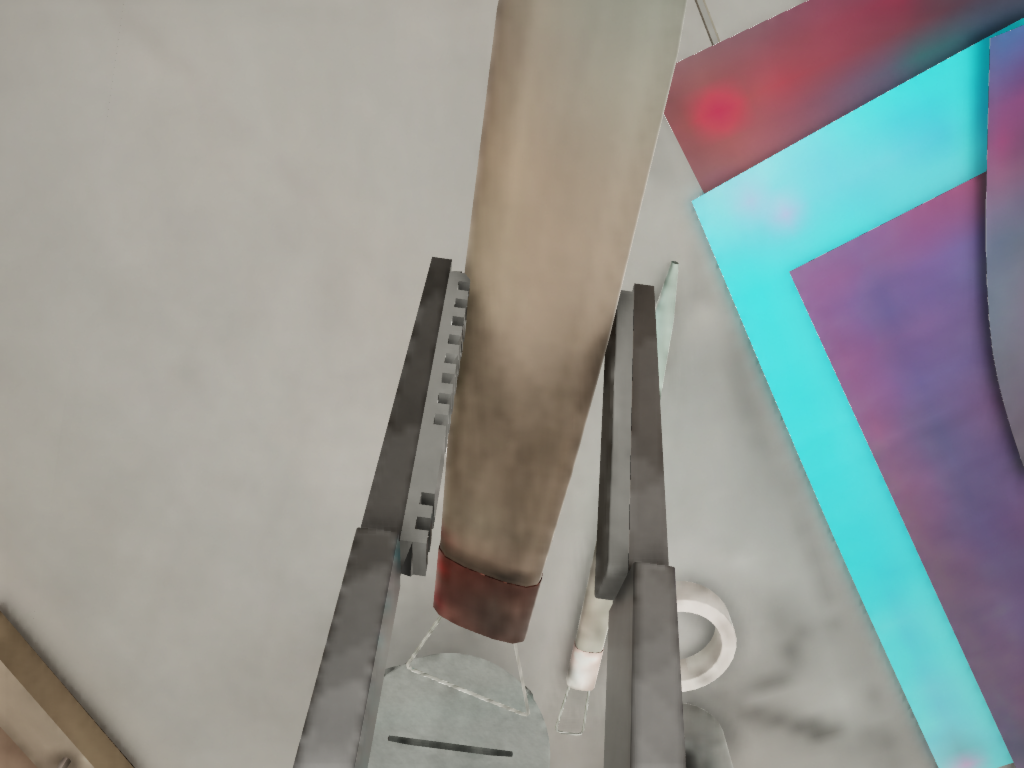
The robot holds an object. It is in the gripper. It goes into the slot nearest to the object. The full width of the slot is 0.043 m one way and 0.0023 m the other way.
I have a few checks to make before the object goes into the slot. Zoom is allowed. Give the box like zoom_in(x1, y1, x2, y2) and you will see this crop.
zoom_in(280, 358, 690, 768)
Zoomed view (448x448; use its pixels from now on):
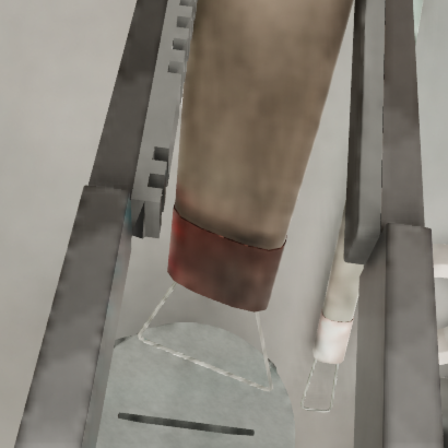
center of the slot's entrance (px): (186, 424)
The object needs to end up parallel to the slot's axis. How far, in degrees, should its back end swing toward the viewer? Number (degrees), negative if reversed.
-1
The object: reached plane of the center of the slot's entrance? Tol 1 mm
no
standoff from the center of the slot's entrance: 34 mm
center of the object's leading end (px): (203, 365)
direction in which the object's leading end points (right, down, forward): [-0.12, 0.68, 0.72]
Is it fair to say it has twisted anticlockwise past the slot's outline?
No
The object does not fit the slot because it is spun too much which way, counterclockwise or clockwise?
clockwise
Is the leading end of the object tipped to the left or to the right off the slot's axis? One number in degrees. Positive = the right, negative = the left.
0
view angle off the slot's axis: 21°
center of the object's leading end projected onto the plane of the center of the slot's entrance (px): (194, 412)
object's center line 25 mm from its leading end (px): (211, 325)
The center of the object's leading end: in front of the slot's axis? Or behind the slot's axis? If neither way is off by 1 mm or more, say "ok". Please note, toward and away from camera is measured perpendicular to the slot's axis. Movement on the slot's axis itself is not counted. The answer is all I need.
behind
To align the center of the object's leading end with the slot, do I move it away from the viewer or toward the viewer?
toward
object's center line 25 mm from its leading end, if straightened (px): (211, 325)
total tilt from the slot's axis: 1°
